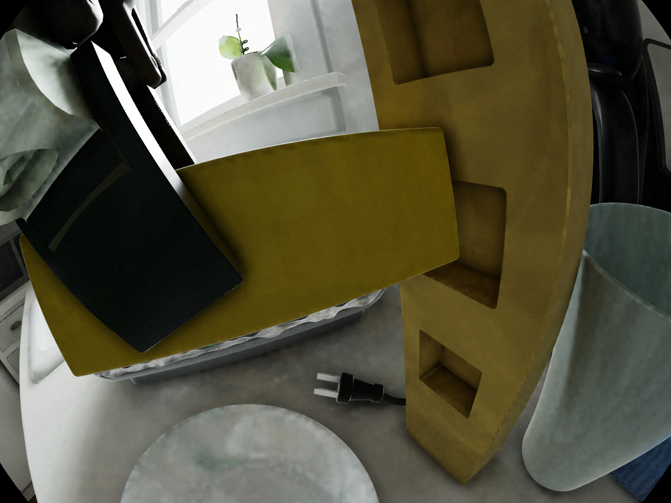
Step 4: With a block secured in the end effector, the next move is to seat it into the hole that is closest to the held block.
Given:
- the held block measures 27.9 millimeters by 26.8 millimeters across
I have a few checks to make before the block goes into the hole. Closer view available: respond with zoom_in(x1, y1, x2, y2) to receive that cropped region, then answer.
zoom_in(150, 0, 550, 400)
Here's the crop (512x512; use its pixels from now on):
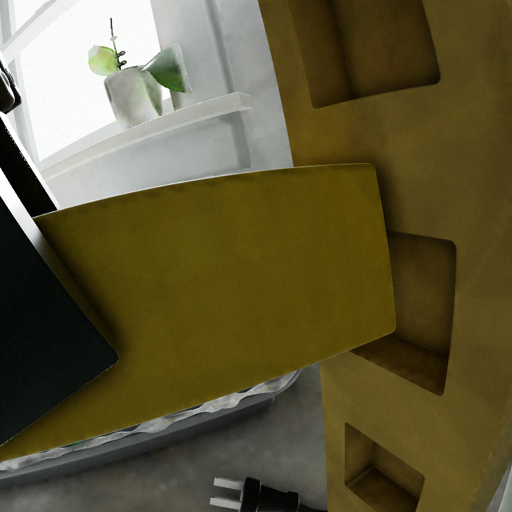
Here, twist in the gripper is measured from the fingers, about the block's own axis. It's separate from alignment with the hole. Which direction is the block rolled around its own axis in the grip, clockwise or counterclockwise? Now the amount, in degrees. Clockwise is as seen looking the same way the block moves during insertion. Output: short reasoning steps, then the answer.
Across its leading end, its midline runs from (328, 176) to (350, 319)
Square in the fingers, that would run from (339, 174) to (340, 314)
So it's rolled about 14° counterclockwise
Answer: counterclockwise, 14 deg
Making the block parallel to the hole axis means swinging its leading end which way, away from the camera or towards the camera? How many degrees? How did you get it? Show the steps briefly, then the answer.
If it were straight, the block would be seen about 48° from end-on
It's seen about 53° from end-on
Its tail end leans 53 - 48 = 5° away from the camera, so its leading end points towards the camera
Answer: away, 5 deg
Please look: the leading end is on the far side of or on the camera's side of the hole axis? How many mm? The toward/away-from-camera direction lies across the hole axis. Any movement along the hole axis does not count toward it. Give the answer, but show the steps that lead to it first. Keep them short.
Leading end at (341, 248), hole at (388, 306)
Gap along the axis ≈ 3.5 mm
Pushed straight in, it lands at (353, 244)
Its miss has a component of 7.5 px away from the camera
Scale that way ≈ 3.6 px/mm
Offset = 7.5 / 3.6 = 2.1 mm
Answer: far side, 2.1 mm
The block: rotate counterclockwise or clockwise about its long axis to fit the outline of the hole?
clockwise
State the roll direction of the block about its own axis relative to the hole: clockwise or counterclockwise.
counterclockwise
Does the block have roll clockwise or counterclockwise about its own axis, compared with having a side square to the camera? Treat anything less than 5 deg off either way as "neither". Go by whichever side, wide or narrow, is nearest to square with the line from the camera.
clockwise
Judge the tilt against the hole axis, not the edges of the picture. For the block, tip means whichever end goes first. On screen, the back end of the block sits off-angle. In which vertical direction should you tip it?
Down
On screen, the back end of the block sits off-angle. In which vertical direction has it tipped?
Up
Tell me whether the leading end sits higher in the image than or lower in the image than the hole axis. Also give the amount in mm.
higher, 13.5 mm
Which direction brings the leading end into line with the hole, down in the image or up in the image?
down
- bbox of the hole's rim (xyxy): [330, 223, 456, 398]
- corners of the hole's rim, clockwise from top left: (330, 223), (456, 241), (442, 398), (342, 347)
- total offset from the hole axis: 13.7 mm
